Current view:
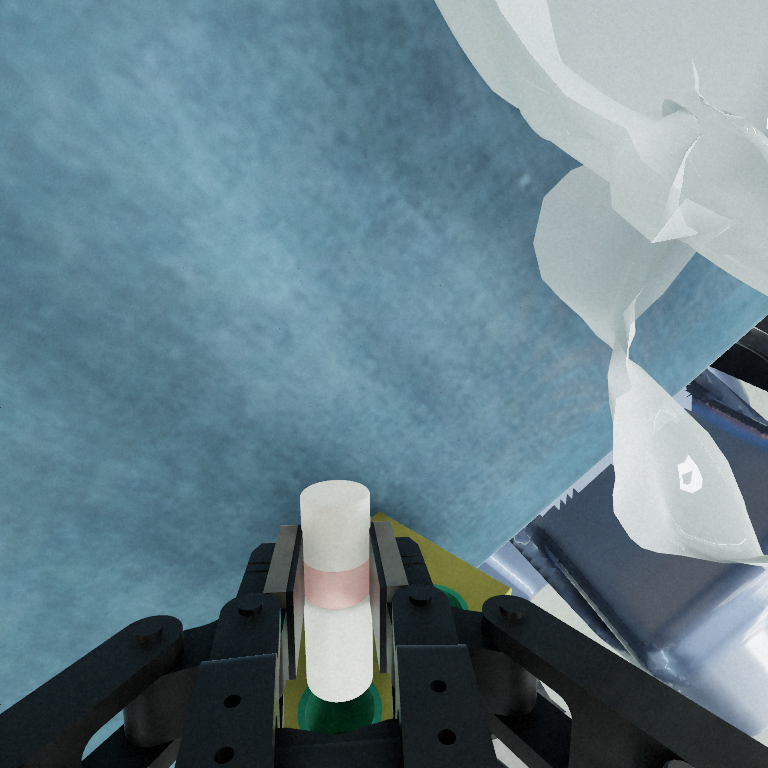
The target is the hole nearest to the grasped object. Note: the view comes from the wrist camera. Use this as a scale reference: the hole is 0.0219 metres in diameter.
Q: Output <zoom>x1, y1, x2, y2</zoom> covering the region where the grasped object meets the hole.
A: <zoom>90, 388, 470, 768</zoom>
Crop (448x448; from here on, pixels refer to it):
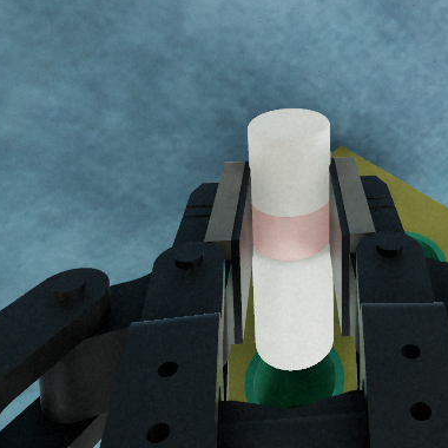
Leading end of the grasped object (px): (295, 341)
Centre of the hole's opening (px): (294, 377)
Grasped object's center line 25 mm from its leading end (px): (292, 254)
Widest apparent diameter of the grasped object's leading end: 78 px
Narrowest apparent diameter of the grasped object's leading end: 58 px
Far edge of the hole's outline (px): (293, 339)
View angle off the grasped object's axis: 49 degrees
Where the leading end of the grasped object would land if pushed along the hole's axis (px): (296, 377)

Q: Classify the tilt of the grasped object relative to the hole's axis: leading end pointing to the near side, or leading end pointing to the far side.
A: Near side

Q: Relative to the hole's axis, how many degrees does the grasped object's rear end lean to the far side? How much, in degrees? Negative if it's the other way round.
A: 14

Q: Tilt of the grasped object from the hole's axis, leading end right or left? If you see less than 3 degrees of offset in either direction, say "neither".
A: neither
